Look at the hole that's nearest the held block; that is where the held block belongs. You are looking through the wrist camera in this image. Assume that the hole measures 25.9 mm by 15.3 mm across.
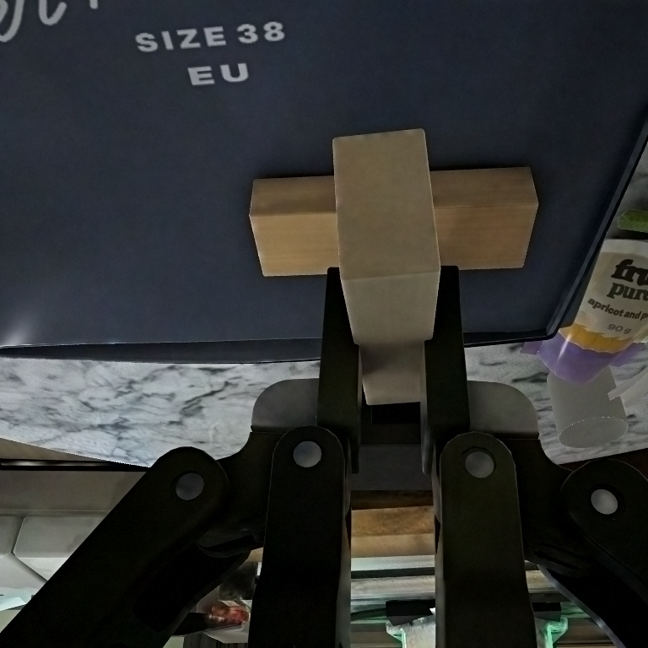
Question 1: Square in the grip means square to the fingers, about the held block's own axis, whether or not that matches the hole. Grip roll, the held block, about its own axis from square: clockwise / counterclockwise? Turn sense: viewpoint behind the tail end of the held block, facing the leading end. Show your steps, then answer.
Across its leading end, its midline runs from (363, 358) to (420, 354)
Square in the fingers, that would run from (363, 356) to (420, 356)
So it's rolled about 5° counterclockwise
So: Counterclockwise

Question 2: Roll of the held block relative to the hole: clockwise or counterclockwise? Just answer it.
Counterclockwise

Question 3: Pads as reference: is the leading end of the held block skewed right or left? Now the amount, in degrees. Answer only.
Right, 1 degree

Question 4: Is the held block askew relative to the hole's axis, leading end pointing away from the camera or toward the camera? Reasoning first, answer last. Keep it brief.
If it were straight, the held block would be seen about 33° from end-on
It's seen about 18° from end-on
Its tail end leans 33 - 18 = 15° toward the camera, so its leading end points away from the camera
So: Away

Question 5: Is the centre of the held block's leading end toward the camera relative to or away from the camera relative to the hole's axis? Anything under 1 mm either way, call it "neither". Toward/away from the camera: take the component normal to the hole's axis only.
Away

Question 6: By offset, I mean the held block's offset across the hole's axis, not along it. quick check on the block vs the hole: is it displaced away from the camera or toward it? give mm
away from the camera, 3.1 mm

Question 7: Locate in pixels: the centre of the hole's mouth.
(399, 379)

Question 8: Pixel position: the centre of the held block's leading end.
(392, 356)

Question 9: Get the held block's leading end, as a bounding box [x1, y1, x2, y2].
[360, 309, 425, 406]

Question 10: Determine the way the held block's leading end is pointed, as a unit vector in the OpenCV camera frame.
[0.11, 0.36, 0.93]

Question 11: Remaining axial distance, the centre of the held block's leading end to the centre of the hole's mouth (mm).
6.1 mm

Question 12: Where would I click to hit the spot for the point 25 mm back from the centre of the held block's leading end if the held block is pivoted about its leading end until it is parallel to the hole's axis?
(390, 295)

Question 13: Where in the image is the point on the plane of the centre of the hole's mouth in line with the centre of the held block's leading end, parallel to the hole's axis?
(392, 369)
